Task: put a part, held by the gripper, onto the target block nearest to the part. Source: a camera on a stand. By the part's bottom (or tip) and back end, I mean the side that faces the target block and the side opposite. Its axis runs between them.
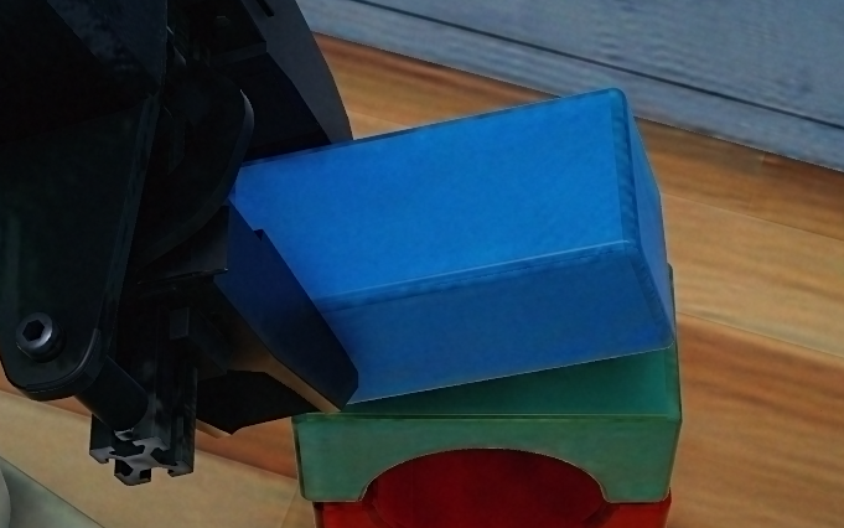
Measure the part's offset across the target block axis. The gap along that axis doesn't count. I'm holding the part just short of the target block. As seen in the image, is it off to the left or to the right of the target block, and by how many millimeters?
To the left, 1.8 mm

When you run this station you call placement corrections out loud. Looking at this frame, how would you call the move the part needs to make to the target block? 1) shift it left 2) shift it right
2

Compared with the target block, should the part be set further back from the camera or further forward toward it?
Further back

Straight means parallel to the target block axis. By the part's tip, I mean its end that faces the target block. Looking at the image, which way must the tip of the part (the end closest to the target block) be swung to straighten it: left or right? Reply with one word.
left

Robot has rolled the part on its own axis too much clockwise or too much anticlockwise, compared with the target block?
anticlockwise

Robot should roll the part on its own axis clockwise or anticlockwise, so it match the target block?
clockwise

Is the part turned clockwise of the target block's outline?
No.
